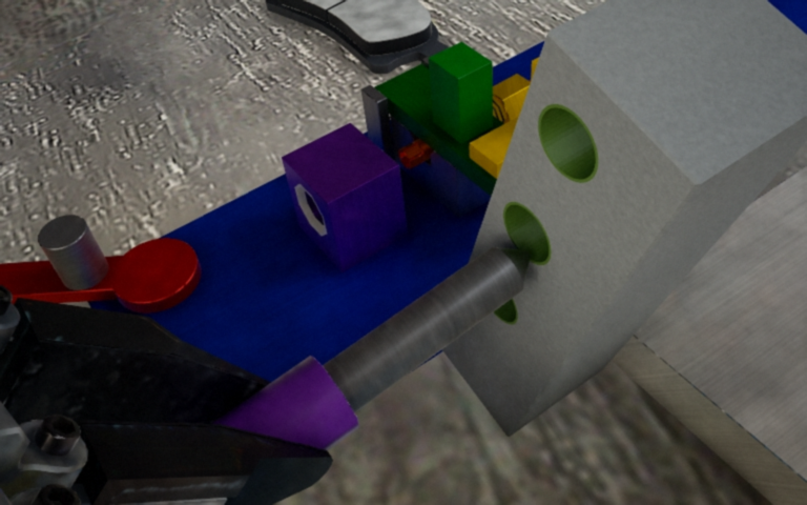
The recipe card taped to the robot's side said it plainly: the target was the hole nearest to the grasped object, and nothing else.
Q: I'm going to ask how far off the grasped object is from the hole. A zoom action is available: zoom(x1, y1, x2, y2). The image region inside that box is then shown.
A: zoom(340, 140, 590, 390)
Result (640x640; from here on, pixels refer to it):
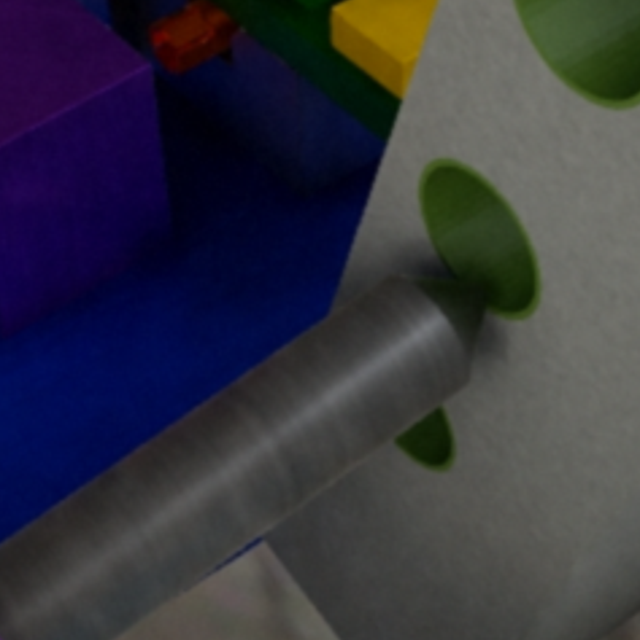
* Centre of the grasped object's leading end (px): [480, 292]
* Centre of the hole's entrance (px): [478, 240]
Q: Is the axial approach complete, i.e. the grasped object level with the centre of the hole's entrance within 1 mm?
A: Yes
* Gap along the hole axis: 0.4 mm
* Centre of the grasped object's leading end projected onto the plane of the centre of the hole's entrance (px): [483, 290]
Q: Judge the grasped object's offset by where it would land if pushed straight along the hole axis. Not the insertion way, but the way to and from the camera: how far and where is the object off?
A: 4.1 mm too far from the camera
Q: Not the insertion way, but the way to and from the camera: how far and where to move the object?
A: 4.1 mm closer to the camera
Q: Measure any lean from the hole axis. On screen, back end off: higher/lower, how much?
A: Lower, 3°
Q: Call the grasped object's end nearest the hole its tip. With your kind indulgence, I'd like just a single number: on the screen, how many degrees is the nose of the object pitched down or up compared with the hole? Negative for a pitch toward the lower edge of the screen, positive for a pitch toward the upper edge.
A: +3°
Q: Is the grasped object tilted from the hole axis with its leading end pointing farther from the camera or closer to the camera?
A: Closer
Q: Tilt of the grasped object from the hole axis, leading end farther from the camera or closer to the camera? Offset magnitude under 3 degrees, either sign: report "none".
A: Closer
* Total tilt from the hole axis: 6 degrees
